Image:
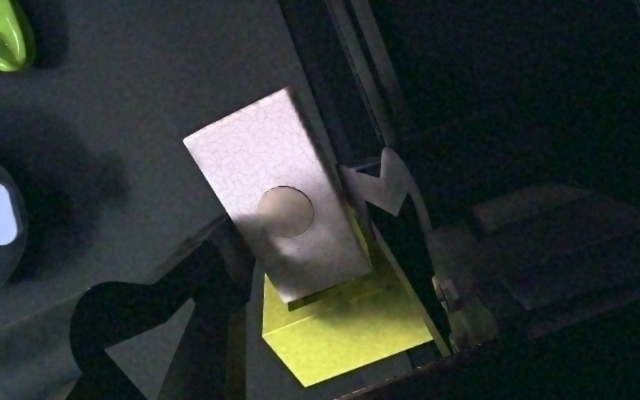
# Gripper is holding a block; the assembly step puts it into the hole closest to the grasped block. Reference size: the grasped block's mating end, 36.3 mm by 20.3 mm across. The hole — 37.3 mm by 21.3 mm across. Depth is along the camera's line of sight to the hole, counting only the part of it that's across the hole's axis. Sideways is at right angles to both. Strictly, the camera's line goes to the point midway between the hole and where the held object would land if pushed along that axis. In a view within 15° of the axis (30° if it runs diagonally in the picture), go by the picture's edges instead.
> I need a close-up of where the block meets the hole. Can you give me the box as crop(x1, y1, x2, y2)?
crop(150, 10, 480, 340)
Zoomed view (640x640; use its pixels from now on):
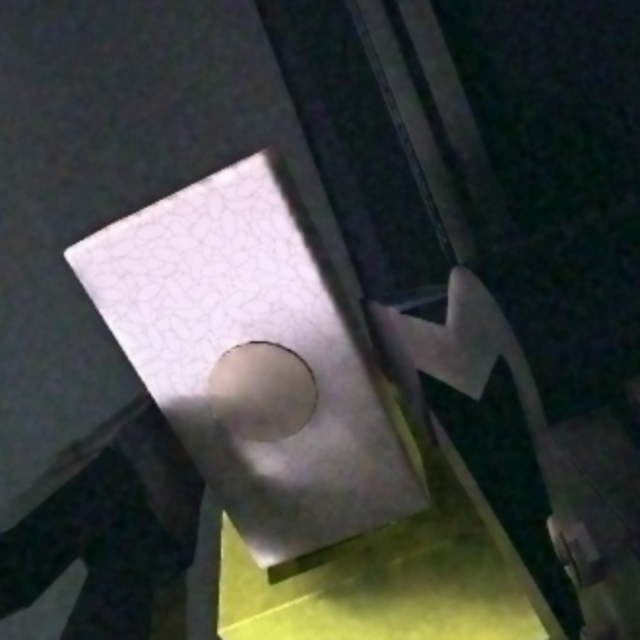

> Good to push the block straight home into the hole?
No. Tilt the block's tail end 9° to the near side, pivoting on its leading end. Twist it 4° counterclockwise, as seen from its tail end. Move the block 0.22 cm to the far side. Then guide it straight in.

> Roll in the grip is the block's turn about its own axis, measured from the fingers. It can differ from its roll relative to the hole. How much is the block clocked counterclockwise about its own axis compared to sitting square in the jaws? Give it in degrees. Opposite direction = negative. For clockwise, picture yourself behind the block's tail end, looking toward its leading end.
-6

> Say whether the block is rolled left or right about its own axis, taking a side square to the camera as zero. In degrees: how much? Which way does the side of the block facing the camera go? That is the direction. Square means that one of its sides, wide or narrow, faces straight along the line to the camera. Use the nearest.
16° left

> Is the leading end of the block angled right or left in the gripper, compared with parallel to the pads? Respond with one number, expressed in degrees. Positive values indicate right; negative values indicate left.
+2
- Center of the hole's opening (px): (346, 515)
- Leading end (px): (344, 510)
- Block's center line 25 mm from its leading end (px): (291, 411)
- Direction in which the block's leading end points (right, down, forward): [0.42, 0.84, 0.35]
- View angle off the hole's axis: 48°
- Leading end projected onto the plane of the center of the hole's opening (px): (350, 521)
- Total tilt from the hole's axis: 9°
